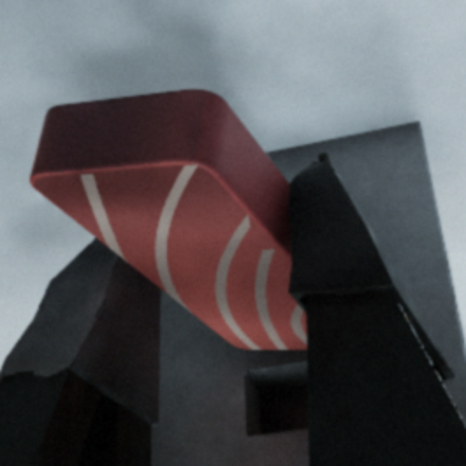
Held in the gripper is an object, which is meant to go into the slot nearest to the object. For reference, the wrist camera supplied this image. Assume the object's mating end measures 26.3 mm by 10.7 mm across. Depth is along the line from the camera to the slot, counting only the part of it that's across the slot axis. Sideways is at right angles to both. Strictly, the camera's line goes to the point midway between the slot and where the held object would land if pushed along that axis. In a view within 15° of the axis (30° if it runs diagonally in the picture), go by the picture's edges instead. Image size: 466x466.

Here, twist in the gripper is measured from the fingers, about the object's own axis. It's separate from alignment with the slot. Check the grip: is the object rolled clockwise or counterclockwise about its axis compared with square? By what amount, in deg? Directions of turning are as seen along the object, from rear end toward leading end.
clockwise, 10°
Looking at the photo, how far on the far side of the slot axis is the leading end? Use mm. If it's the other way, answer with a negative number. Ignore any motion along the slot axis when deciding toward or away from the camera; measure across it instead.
10.9
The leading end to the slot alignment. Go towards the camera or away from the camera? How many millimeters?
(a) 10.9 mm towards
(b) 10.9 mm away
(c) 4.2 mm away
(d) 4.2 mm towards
a
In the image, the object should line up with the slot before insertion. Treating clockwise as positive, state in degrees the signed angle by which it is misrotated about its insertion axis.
+11°
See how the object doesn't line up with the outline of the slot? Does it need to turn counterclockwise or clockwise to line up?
counterclockwise
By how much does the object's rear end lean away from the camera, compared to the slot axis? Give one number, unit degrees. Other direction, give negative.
-3
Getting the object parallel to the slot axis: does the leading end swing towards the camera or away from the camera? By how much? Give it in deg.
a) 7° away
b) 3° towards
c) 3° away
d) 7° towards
b
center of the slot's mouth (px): [319, 391]
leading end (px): [306, 322]
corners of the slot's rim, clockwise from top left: [244, 371], [390, 347], [399, 414], [246, 437]
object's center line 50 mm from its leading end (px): [197, 213]
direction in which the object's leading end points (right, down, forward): [0.36, 0.51, 0.78]
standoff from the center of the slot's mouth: 4.6 mm
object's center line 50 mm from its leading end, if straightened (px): [227, 177]
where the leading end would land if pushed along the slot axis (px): [311, 332]
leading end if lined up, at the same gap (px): [313, 382]
